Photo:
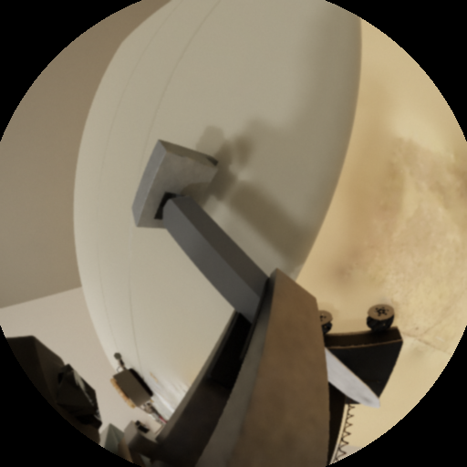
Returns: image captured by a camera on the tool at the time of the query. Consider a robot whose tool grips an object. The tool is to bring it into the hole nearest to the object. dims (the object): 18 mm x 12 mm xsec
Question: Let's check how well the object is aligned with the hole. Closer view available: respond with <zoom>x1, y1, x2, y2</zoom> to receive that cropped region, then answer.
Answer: <zoom>110, 170, 270, 330</zoom>
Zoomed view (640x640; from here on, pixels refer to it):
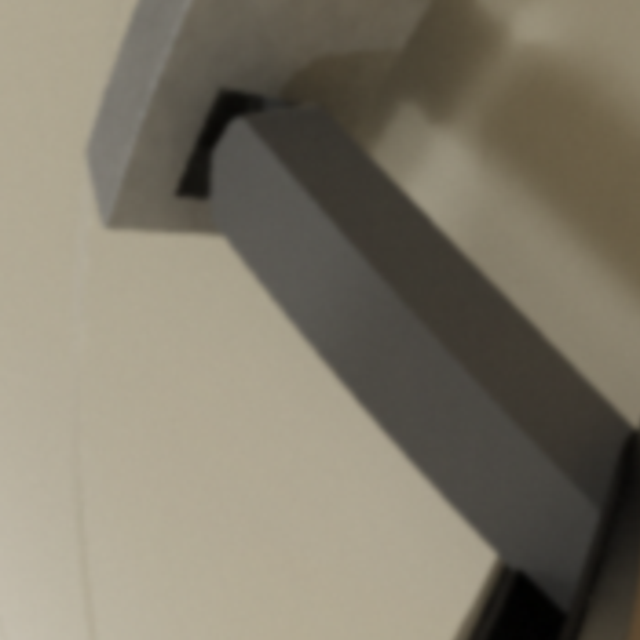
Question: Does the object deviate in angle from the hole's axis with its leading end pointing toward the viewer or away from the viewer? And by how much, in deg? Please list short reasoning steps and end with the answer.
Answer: If it were straight, the object would be seen about 42° from end-on
It's seen about 52° from end-on
Its back end leans 52 - 42 = 10° away from the viewer, so its leading end points toward the viewer
So: 10 degrees toward
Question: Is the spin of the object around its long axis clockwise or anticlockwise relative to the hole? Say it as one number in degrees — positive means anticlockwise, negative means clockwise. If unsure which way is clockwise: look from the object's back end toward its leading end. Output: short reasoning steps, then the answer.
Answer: Across its leading end, its midline runs from (211, 154) to (284, 138)
Matched to the hole, that would run from (214, 147) to (281, 145)
So it's rolled about 11° anticlockwise
So: 11
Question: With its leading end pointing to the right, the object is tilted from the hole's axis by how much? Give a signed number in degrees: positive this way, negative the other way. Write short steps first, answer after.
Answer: Leading end at (249, 146)
50 mm back along its center line: (503, 429)
If it were straight, that would be at (429, 462)
The difference has a component of 86.0 px to the right
At about 9.73 px/mm, that's 86.0 / 9.73 = 8.8 mm
Its back end leans asin(8.8 / 50) = 10° that way, so its leading end points to the left
So: -10
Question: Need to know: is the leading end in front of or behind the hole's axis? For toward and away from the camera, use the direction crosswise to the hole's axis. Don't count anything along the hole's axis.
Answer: In front
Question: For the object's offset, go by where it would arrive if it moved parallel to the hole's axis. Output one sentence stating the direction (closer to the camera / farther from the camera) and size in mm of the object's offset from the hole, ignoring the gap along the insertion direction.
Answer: The object is 3.3 mm closer to the camera.
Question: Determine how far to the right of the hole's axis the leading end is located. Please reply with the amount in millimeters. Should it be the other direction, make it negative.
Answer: 2.0
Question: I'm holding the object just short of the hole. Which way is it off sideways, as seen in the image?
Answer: Right.
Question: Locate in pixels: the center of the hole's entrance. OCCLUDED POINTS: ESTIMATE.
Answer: (234, 149)
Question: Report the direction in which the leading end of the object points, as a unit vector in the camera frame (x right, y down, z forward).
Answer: [-0.68, -0.67, 0.30]
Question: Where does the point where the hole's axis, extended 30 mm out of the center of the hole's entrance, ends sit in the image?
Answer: (314, 304)
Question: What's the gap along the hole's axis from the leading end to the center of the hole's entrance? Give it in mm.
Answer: 4.4 mm
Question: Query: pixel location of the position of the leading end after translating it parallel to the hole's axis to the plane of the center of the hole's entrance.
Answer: (239, 127)
